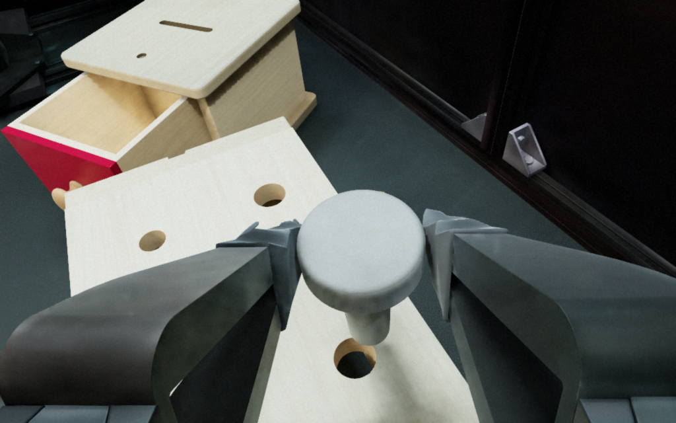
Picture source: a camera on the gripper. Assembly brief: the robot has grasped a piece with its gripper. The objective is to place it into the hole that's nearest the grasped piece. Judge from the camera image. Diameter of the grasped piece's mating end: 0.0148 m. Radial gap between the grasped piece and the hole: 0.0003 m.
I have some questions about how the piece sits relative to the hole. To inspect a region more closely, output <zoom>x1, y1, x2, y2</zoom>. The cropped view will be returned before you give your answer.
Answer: <zoom>260, 210, 470, 420</zoom>
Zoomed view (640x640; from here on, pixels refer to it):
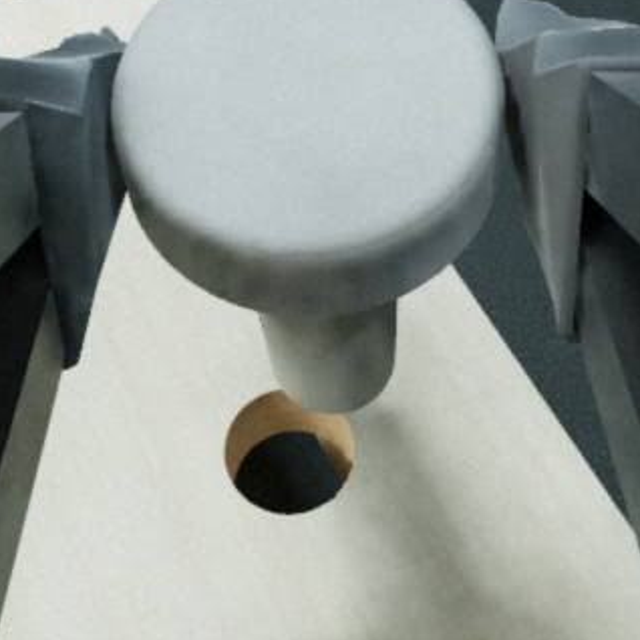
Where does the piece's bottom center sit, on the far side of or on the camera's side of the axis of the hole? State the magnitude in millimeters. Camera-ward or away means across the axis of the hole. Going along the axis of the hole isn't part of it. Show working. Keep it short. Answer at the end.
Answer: Bottom at (332, 355), hole at (288, 449)
Gap along the axis ≈ 12.3 mm
Pushed straight in, it lands at (336, 403)
Its miss has a component of 41.7 px away from the camera
Scale that way ≈ 7.89 px/mm
Offset = 41.7 / 7.89 = 5.3 mm
Answer: 5.3 mm to the far side
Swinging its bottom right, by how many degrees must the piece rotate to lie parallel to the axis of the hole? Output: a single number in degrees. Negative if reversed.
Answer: -1
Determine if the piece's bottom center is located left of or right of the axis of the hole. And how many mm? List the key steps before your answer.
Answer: Bottom at (332, 355), hole at (288, 449)
Gap along the axis ≈ 12.3 mm
Pushed straight in, it lands at (336, 403)
Its miss has a component of 51.9 px right
Scale that way ≈ 8.26 px/mm
Offset = 51.9 / 8.26 = 6.3 mm
Answer: 6.3 mm right
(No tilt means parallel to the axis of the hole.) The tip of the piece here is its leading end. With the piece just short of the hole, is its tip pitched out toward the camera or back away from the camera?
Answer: Back away from the camera
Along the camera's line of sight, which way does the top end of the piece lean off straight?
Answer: Toward the camera
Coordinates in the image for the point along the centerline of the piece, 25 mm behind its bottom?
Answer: (322, 251)
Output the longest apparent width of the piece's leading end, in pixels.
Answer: 125
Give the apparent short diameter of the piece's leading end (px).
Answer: 117
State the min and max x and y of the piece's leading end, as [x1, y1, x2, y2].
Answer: [270, 297, 395, 416]
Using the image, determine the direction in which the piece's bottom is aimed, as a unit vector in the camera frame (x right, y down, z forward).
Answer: [0.10, 0.62, 0.78]
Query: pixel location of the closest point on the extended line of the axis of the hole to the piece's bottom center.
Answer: (282, 403)
